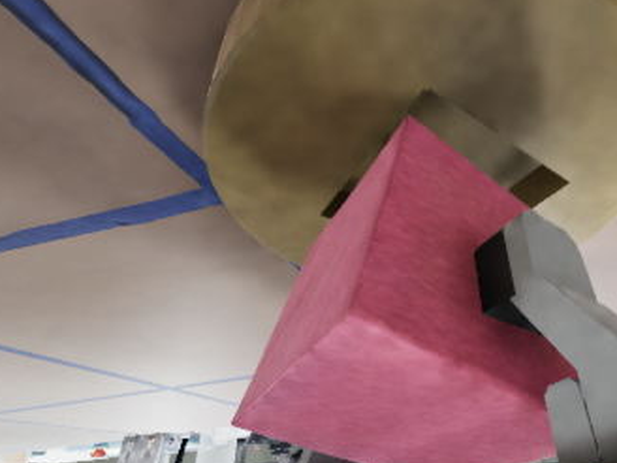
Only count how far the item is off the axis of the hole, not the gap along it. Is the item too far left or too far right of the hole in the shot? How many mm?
Left, 4 mm
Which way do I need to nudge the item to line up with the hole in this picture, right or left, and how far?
Right, 4 mm
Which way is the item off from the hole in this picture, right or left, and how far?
Left, 4 mm
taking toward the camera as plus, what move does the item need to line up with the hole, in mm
-4 mm
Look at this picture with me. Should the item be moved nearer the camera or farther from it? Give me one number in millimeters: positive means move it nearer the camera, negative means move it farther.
-4 mm
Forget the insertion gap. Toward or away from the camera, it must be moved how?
Away from the camera
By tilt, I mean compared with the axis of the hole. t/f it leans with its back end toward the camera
true
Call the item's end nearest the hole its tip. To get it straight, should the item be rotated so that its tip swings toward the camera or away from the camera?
Toward the camera
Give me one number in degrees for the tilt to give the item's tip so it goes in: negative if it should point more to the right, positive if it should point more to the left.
+8.1°
